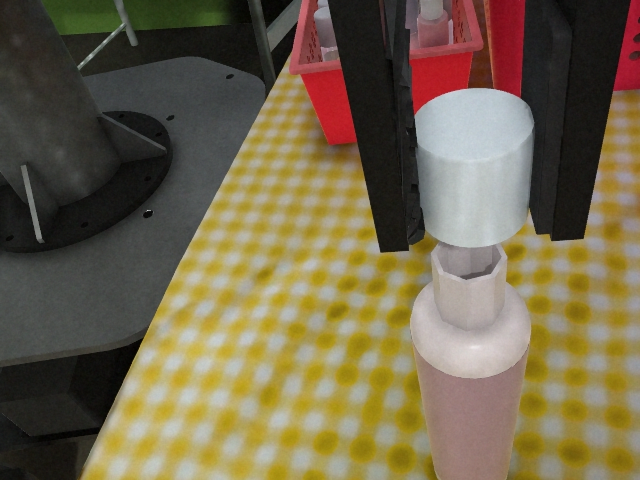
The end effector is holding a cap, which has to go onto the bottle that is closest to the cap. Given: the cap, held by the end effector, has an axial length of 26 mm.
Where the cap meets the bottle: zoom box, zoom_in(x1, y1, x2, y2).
zoom_in(260, 80, 570, 390)
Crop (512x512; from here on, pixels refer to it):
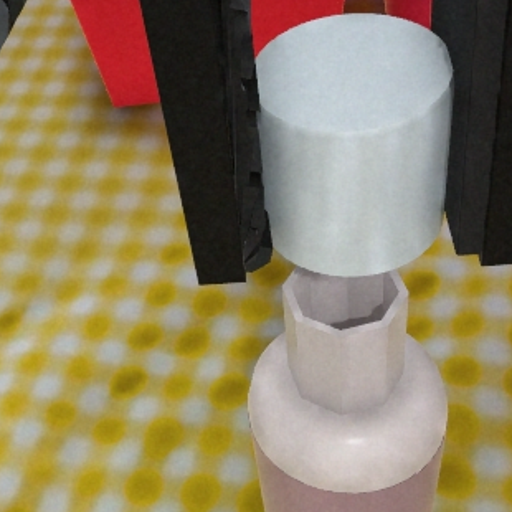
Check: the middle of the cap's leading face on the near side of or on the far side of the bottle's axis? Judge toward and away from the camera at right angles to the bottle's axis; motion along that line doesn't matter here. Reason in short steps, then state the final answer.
Leading end at (350,213), bottle at (343,289)
Gap along the axis ≈ 23.6 mm
Pushed straight on, it lands at (349,316)
Its miss has a component of 26.6 px to the near side
Scale that way ≈ 4.56 px/mm
Offset = 26.6 / 4.56 = 5.8 mm
Answer: Near side
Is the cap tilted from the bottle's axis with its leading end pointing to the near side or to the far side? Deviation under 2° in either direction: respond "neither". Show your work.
If it were straight, the cap would be seen about 46° from end-on
It's seen about 46° from end-on
Its tail end leans 46 - 46 = 0°
Answer: neither
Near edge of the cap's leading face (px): (350,278)
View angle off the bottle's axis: 41°
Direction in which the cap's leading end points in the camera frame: [0.20, 0.68, 0.71]
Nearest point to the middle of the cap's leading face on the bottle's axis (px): (344,186)
